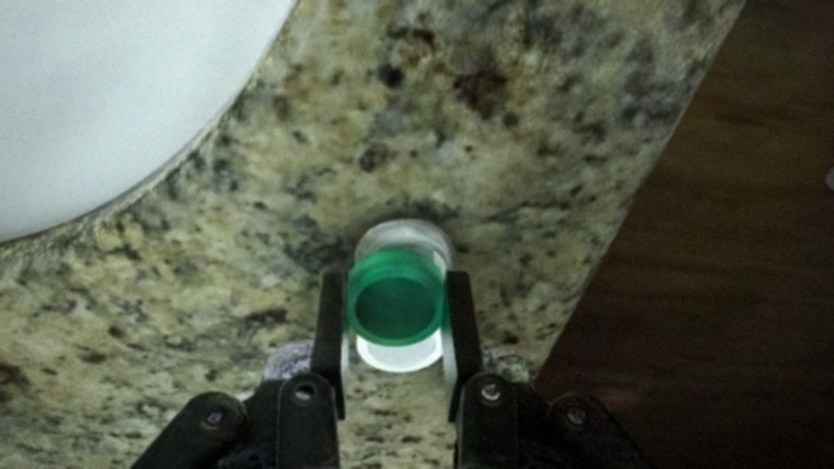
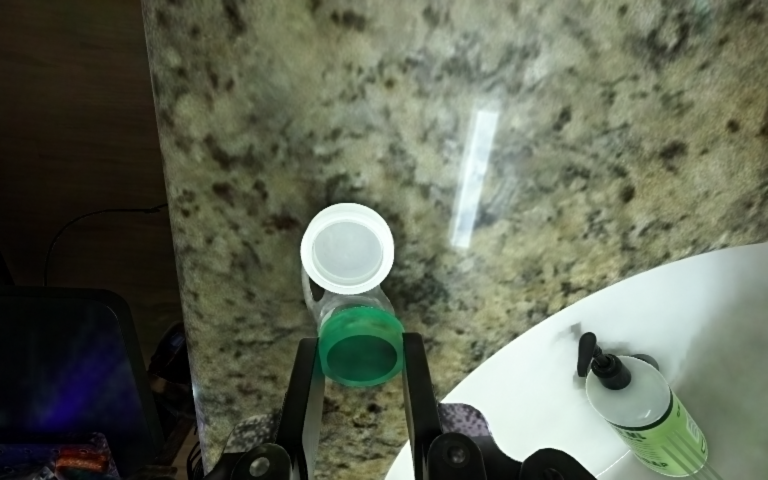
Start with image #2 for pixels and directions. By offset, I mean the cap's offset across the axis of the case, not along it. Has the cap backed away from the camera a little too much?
No
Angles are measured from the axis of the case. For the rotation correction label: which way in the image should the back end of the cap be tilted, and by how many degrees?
Left, 2.0°
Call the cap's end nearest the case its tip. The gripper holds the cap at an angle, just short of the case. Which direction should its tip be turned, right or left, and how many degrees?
Right, 2.0 degrees
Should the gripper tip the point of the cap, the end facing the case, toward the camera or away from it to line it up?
Away from it
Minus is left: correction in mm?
-3.4 mm
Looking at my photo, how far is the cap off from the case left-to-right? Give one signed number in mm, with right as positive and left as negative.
+3.4 mm
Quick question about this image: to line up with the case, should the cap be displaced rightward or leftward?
It should be displaced leftward.
